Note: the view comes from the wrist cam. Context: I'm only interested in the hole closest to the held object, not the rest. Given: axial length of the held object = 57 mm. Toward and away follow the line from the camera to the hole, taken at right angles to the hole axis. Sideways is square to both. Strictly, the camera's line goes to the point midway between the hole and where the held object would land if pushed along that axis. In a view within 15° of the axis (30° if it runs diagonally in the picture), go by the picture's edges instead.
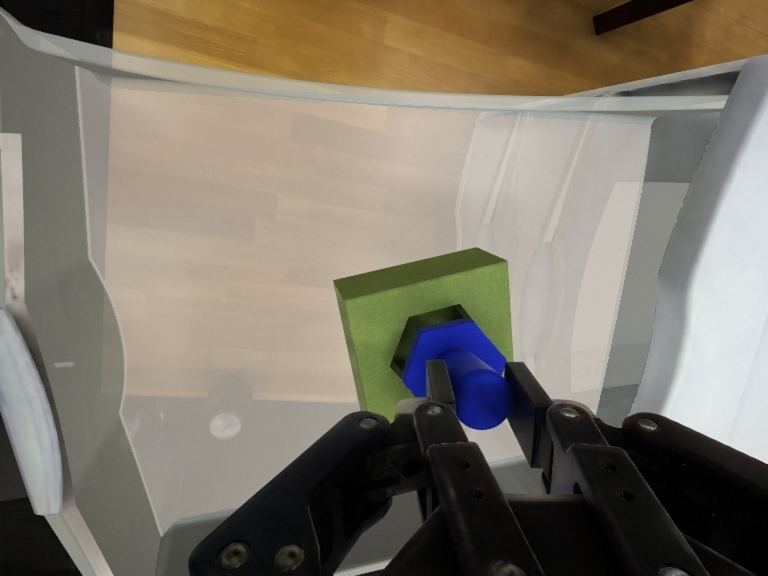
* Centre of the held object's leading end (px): (449, 365)
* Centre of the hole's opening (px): (439, 352)
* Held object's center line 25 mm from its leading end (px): (462, 378)
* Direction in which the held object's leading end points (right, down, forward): [-0.06, -0.05, 1.00]
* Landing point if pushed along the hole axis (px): (442, 357)
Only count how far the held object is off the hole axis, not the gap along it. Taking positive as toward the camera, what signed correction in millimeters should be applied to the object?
+4 mm
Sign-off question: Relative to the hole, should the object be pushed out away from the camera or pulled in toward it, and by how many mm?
In toward the camera, 4 mm
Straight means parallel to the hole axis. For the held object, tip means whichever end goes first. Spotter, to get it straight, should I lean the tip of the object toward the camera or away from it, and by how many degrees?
Toward the camera, 19°
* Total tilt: 19 degrees
